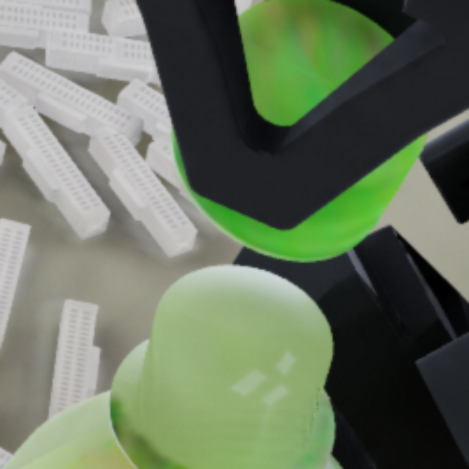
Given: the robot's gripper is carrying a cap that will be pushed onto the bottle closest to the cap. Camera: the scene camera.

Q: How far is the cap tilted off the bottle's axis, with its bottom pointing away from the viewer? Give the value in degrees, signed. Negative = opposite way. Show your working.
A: Bottom at (273, 168)
10 mm back along its center line: (304, 123)
If it were straight, that would be at (288, 117)
The difference has a component of 0.8 px toward the viewer
At about 5.53 px/mm, that's 0.8 / 5.53 = 0.1 mm
Its top leans asin(0.1 / 10) = 1° that way, so its bottom points away from the viewer
=> 1

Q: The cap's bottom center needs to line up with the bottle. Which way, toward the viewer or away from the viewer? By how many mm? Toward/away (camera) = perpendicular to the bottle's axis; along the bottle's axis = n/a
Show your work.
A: Bottom at (273, 168), bottle at (244, 334)
Gap along the axis ≈ 24.4 mm
Pushed straight on, it lands at (238, 290)
Its miss has a component of 39.8 px away from the viewer
Scale that way ≈ 5.54 px/mm
Offset = 39.8 / 5.54 = 7.2 mm
=> 7.2 mm toward

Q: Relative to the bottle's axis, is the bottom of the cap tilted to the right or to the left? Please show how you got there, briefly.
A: Bottom at (273, 168)
10 mm back along its center line: (304, 123)
If it were straight, that would be at (288, 117)
The difference has a component of 16.9 px to the right
At about 7.76 px/mm, that's 16.9 / 7.76 = 2.2 mm
Its top leans asin(2.2 / 10) = 13° that way, so its bottom points to the left
=> left

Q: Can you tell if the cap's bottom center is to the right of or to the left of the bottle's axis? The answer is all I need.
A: left
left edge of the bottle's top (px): (155, 308)
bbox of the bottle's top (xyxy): [156, 265, 332, 403]
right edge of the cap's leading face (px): (376, 216)
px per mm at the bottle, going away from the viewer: 5.6
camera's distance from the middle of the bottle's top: 72.5 cm
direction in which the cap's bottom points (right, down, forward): [-0.38, 0.56, 0.73]
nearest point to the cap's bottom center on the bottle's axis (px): (280, 212)
